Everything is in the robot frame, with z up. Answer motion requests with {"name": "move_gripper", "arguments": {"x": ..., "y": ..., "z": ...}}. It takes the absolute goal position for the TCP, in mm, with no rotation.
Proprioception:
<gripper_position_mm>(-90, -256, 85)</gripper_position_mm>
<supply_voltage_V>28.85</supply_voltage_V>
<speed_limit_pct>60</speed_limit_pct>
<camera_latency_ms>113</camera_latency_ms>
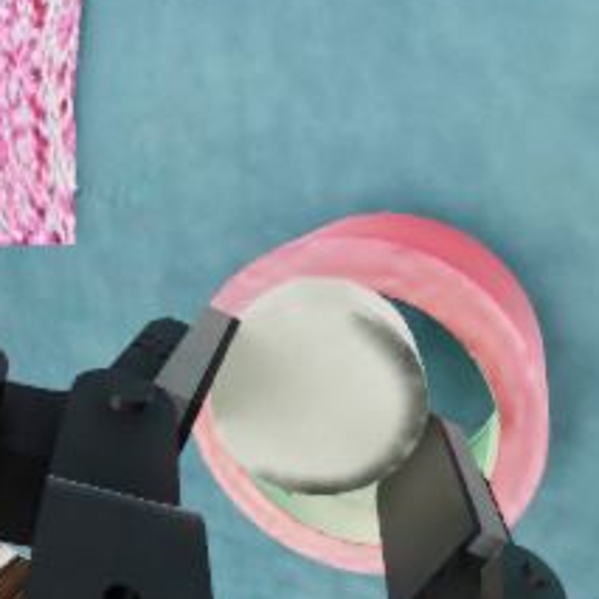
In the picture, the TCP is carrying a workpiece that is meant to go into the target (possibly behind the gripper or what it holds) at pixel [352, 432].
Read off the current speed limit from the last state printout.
60%

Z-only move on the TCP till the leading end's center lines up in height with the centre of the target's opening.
{"name": "move_gripper", "arguments": {"x": -90, "y": -256, "z": 67}}
